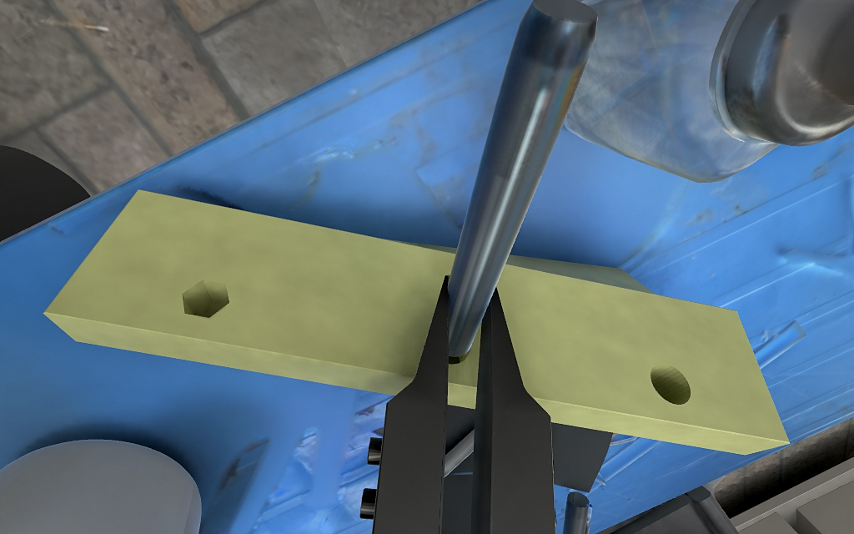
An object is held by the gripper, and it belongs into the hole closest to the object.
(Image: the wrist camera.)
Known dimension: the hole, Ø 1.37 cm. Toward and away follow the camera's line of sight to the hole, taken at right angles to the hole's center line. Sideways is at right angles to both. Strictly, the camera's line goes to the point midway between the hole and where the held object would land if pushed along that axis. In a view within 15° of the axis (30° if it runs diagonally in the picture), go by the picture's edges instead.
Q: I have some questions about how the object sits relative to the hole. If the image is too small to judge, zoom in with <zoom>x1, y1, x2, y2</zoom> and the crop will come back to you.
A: <zoom>360, 230, 510, 380</zoom>
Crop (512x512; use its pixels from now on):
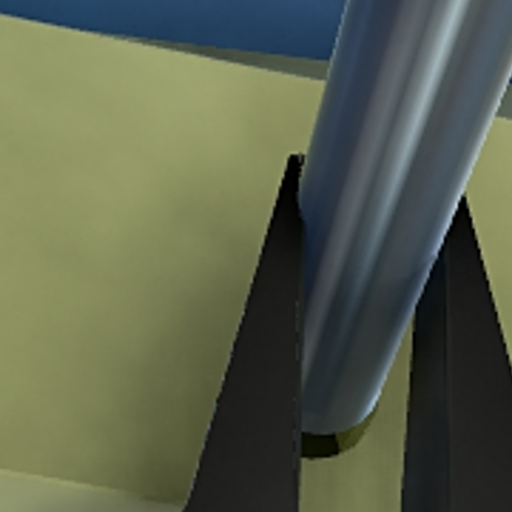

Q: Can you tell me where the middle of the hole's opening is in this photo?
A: [305, 386]

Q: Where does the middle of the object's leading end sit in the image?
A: [316, 373]

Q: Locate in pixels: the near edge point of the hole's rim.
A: [272, 448]

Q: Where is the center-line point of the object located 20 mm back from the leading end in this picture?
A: [358, 250]

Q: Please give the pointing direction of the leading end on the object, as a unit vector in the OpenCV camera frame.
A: [-0.11, 0.62, 0.78]

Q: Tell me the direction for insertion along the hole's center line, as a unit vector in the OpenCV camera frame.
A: [-0.18, 0.57, 0.80]

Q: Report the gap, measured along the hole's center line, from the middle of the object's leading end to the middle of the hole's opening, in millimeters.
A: 4

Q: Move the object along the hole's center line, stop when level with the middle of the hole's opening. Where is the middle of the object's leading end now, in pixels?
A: [306, 392]

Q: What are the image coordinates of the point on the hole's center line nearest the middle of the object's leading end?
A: [315, 368]

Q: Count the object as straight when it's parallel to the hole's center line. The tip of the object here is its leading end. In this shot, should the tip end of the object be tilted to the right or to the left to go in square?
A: It should be tilted to the left.

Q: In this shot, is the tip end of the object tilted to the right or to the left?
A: It's tilted to the right.

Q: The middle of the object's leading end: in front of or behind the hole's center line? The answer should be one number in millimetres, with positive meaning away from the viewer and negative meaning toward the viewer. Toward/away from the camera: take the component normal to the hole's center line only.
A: 0
